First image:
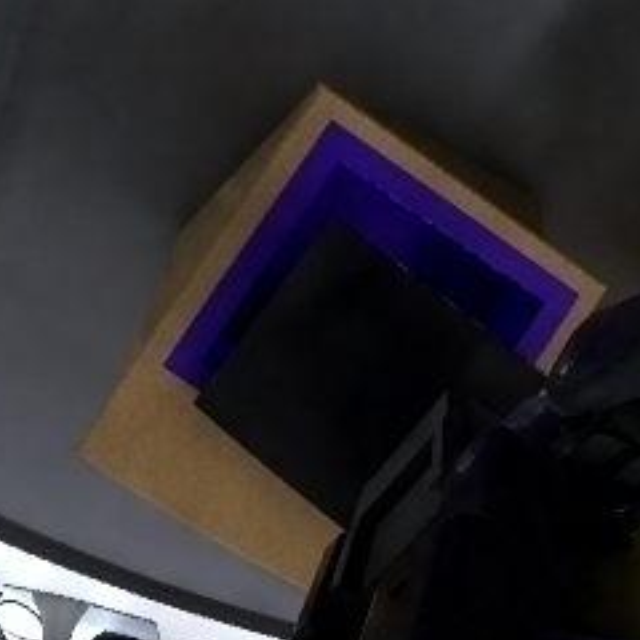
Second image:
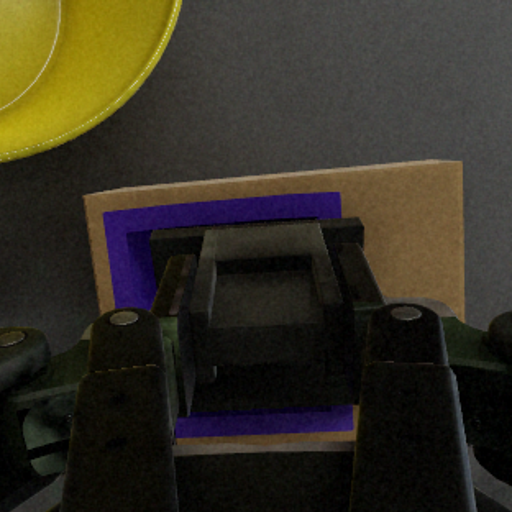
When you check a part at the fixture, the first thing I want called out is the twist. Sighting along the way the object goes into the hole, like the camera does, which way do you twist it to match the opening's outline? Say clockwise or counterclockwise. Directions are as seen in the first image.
counterclockwise
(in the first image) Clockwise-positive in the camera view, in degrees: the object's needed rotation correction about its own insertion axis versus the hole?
-2°
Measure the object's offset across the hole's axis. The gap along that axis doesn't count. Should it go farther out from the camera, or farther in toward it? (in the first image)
Farther in toward the camera, 9 mm.
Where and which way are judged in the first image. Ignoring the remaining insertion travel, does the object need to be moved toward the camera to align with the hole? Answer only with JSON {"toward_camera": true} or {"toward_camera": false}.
{"toward_camera": true}
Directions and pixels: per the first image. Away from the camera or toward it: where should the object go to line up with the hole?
Toward it
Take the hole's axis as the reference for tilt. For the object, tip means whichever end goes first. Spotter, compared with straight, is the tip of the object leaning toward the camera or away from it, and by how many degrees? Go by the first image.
Away from the camera, 8°
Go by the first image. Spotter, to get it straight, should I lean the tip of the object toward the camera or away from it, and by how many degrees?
Toward the camera, 8°
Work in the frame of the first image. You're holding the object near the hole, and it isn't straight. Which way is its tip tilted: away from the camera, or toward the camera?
away
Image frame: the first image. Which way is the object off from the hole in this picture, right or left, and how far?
Left, 7 mm
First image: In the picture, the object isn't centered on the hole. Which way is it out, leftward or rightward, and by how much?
Leftward, 7 mm
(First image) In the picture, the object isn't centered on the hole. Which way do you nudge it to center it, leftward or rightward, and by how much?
Rightward, 7 mm
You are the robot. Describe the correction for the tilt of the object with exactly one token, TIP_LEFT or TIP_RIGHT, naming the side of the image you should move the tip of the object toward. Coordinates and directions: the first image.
TIP_LEFT
